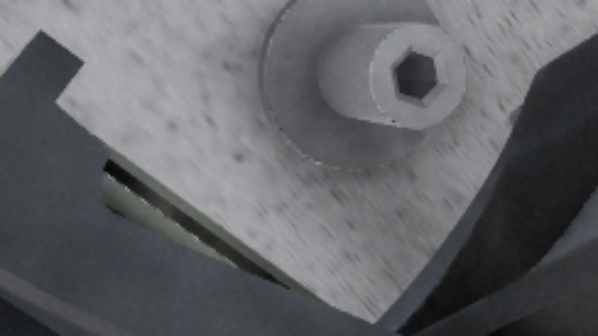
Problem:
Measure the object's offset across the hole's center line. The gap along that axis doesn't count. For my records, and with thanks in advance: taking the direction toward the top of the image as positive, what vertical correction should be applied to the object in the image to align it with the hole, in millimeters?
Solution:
+6.3 mm
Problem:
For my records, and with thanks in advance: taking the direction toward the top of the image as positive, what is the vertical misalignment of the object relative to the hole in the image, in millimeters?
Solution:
-6.3 mm
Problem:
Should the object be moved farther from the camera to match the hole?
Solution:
No
